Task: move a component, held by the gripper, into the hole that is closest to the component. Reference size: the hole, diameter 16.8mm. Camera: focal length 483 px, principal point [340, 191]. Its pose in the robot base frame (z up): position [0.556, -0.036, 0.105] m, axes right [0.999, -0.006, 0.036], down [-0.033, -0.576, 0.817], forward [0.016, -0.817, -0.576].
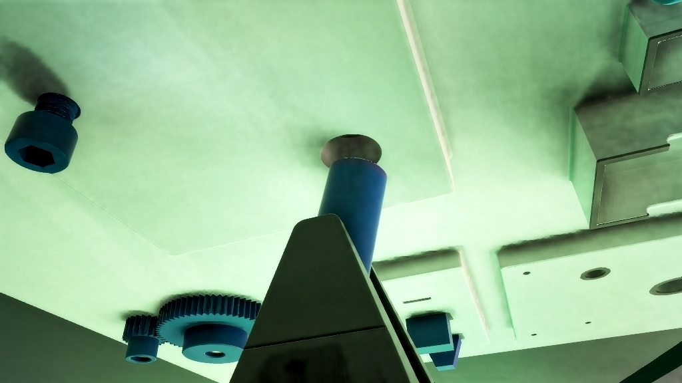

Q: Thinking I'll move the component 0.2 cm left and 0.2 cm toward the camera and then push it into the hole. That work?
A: Not yet. Tilt the component's rear end 14 degrees right and 4 degrees toward the camera, pivoting on its leading end. Then make that move, and guide it straight in.
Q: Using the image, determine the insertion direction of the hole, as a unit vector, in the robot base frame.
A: [0.00, 0.00, -1.00]
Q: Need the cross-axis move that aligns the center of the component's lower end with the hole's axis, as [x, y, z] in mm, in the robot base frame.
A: [-1.8, 1.8, 0.0]
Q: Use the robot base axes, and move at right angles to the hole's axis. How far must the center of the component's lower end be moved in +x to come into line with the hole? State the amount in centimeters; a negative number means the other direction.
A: -0.2
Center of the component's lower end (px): [358, 173]
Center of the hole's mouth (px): [350, 154]
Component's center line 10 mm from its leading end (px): [351, 204]
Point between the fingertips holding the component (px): [338, 239]
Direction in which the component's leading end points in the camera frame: [0.20, -0.85, 0.49]
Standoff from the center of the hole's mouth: 0.5 cm
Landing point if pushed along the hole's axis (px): [357, 158]
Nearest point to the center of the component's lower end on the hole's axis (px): [351, 169]
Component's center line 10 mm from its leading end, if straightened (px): [360, 203]
